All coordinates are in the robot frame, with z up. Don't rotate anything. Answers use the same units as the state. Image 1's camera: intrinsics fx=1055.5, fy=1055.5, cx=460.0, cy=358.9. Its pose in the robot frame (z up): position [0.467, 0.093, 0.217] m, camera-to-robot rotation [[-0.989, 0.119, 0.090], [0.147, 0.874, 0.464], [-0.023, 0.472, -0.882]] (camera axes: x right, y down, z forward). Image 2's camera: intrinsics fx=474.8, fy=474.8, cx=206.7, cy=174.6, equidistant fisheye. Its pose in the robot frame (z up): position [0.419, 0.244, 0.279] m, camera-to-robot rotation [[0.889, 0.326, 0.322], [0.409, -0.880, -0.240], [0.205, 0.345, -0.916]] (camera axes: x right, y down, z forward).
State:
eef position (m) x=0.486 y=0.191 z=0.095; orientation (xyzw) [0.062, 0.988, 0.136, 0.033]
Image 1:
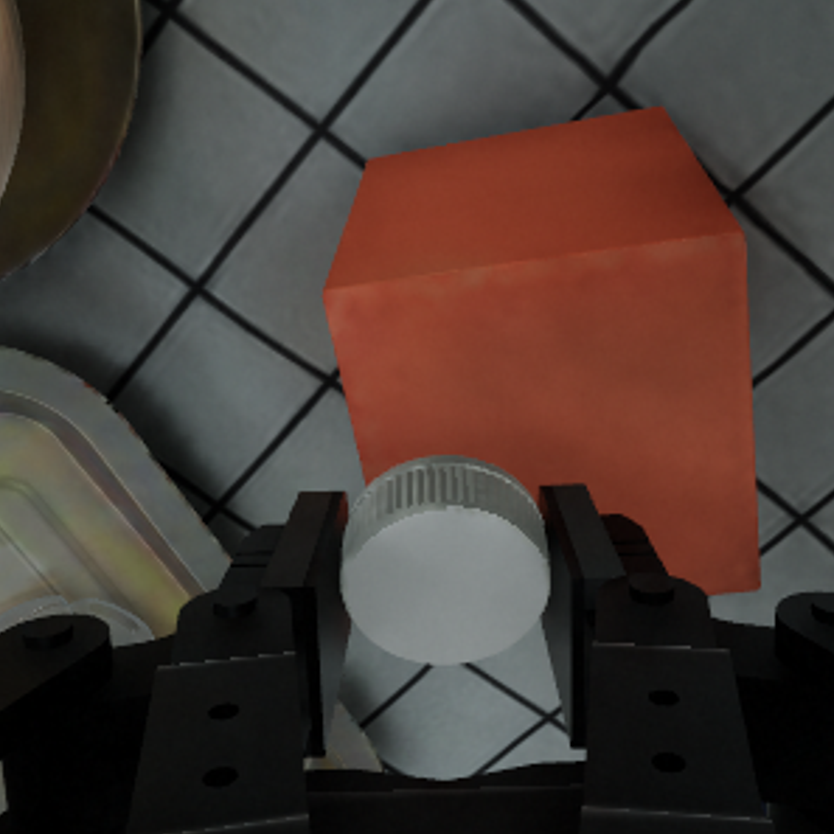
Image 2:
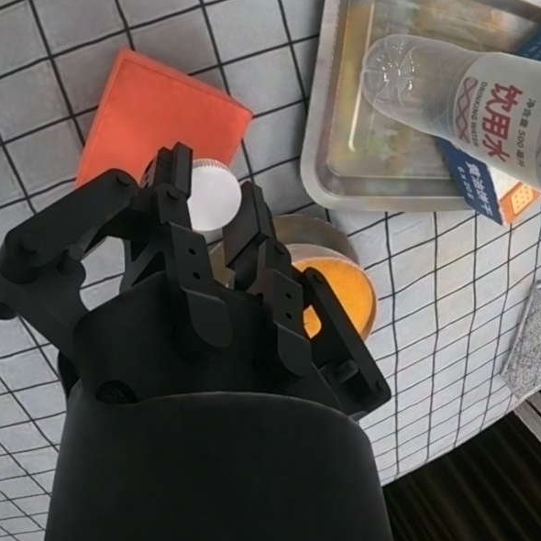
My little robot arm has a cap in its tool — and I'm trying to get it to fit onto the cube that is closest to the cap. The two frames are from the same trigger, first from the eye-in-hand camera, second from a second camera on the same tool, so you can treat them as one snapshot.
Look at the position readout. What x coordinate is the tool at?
0.486
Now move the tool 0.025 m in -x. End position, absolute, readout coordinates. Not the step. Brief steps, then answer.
Now at x=0.486 y=0.191 z=0.095
Move by x=-0.025 y=0.000 z=0.000
x: 0.486 - 0.025 = 0.461
y: 0.191 + 0.000 = 0.191
z: 0.095 + 0.000 = 0.095
Answer: x=0.461 y=0.191 z=0.095
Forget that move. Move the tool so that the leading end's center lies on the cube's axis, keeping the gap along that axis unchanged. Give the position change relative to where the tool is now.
x=-0.018 y=0.003 z=0.000
